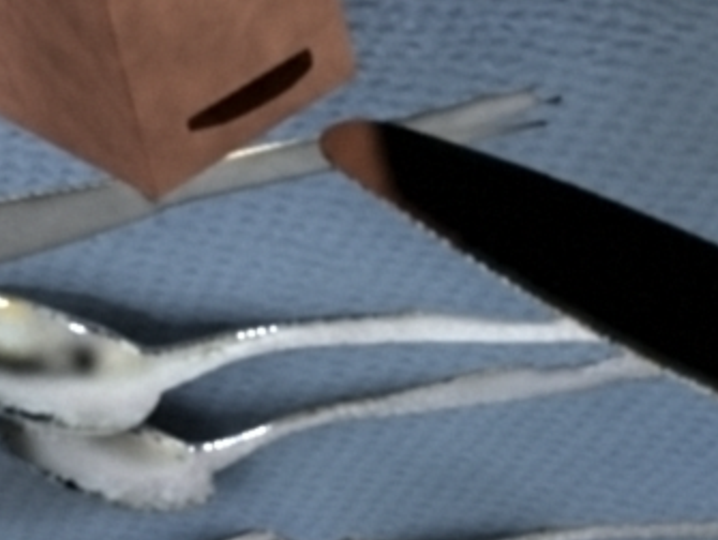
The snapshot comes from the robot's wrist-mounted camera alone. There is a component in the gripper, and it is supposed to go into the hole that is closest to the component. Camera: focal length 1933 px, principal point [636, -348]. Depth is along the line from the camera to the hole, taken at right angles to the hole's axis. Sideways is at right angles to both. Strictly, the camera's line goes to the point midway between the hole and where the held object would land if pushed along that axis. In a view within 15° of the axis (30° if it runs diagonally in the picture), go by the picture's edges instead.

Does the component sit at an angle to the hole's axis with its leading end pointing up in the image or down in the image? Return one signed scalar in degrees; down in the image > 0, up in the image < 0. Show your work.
Leading end at [328, 129]
50 mm back along its center line: [621, 270]
If it were straight, that would be at [624, 260]
The difference has a component of 10.7 px down in the image
At about 9.93 px/mm, that's 10.7 / 9.93 = 1.1 mm
Its tail end leans asin(1.1 / 50) = 1° that way, so its leading end points up in the image
Answer: -1
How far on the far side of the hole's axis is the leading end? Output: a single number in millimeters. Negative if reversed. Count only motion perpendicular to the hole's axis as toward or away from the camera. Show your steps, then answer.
Leading end at [328, 129], hole at [252, 95]
Gap along the axis ≈ 3.7 mm
Pushed straight in, it lands at [310, 121]
Its miss has a component of 62.8 px away from the camera
Scale that way ≈ 6.17 px/mm
Offset = 62.8 / 6.17 = 10.2 mm
Answer: 10.2
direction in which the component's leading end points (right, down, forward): [-0.72, -0.13, 0.68]
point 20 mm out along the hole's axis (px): [357, 142]
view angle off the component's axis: 43 deg
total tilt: 1 deg
